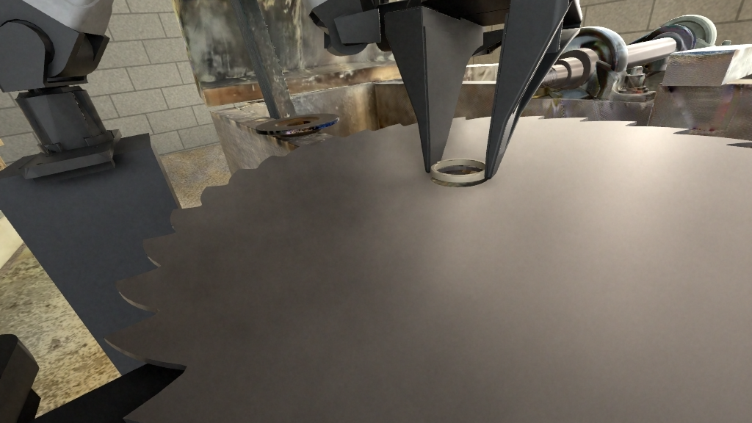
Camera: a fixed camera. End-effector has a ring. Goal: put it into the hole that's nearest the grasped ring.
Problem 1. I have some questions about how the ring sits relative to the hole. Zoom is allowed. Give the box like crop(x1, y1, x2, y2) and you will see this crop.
crop(410, 120, 510, 220)
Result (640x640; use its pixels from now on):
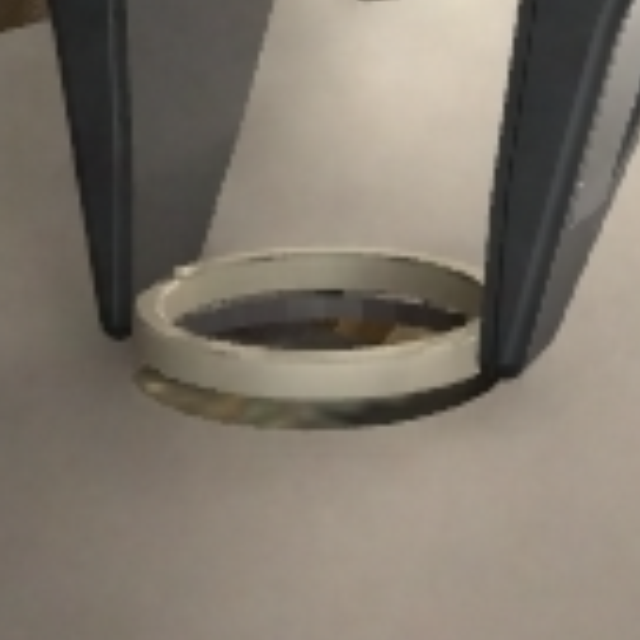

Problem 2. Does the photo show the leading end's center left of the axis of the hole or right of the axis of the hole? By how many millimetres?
0 mm

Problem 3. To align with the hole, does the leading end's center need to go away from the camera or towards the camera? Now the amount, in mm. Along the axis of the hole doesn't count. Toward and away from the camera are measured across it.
0 mm

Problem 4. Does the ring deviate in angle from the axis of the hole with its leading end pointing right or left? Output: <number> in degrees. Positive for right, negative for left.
-1

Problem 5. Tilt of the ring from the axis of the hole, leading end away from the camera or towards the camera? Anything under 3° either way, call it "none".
none

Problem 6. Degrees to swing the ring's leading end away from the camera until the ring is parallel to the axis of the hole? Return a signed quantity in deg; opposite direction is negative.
2

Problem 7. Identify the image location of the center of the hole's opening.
(315, 358)

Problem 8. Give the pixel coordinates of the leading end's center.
(318, 337)

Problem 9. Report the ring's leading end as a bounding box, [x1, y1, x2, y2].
[132, 282, 513, 401]

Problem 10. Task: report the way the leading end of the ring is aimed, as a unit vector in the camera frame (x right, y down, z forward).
[0.09, 0.90, 0.42]

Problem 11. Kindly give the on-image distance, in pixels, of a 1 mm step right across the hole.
12.5

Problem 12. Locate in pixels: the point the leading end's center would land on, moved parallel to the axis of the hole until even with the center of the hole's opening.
(318, 357)

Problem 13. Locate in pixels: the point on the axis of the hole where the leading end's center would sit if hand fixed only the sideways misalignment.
(315, 338)
